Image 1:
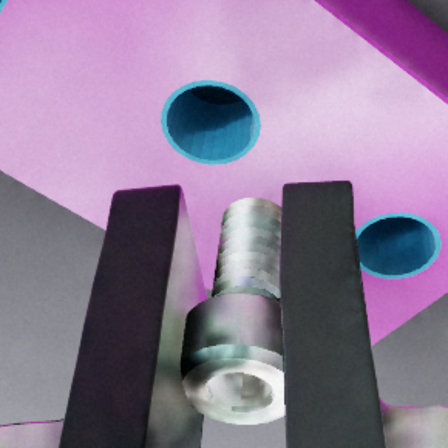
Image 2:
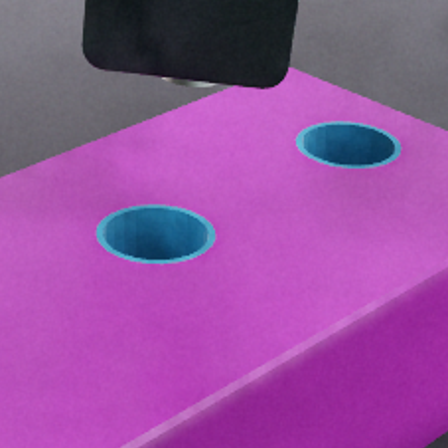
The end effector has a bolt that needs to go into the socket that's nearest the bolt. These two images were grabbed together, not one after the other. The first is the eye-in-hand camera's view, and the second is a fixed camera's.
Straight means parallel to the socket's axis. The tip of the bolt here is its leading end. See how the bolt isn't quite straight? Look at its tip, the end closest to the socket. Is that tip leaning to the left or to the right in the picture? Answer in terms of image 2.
Left

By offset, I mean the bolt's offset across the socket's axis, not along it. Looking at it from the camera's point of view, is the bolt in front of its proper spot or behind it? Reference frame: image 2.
behind

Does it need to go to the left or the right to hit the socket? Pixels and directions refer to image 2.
left

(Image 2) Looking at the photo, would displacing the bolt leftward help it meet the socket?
Yes

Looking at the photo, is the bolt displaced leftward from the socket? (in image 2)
No
